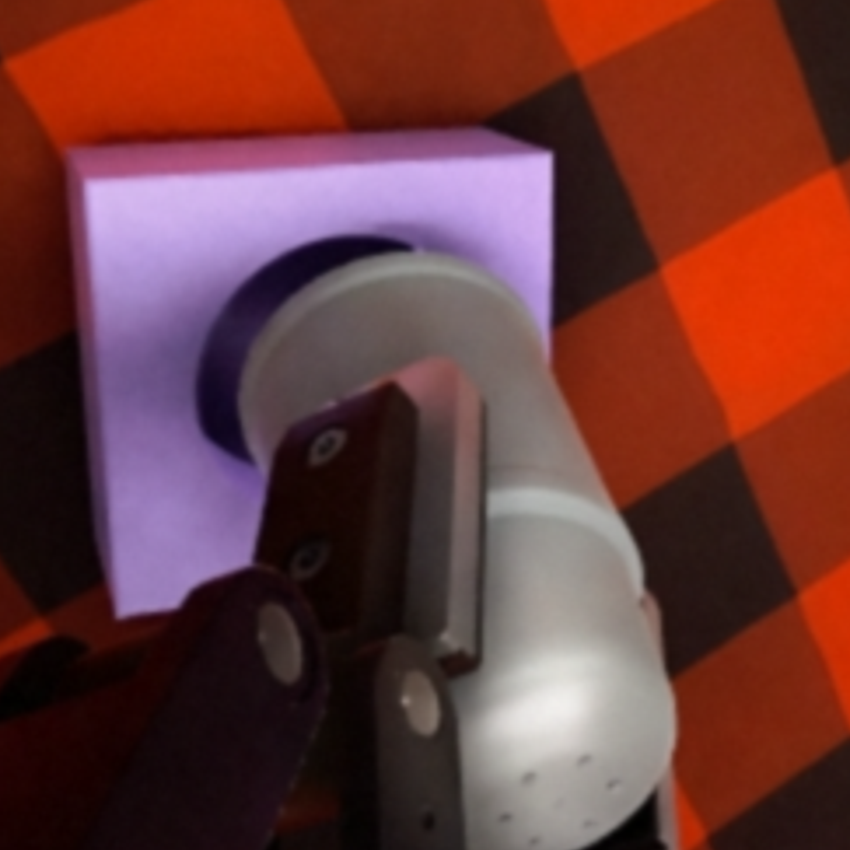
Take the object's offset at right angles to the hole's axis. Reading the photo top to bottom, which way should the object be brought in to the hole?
Toward the bottom

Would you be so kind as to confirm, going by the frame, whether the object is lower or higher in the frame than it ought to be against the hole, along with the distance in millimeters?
Higher, 2 mm

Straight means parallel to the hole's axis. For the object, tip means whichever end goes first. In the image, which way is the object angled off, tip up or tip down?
Tip up

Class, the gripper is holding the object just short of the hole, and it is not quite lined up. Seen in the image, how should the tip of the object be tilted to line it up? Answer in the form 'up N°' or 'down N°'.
down 16°

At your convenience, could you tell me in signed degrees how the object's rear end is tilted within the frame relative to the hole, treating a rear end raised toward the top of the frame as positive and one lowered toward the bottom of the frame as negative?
-16°

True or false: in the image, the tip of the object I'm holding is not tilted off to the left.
True

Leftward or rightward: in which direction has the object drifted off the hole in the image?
Rightward

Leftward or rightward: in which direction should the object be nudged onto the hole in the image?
Leftward

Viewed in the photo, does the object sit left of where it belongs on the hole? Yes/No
No
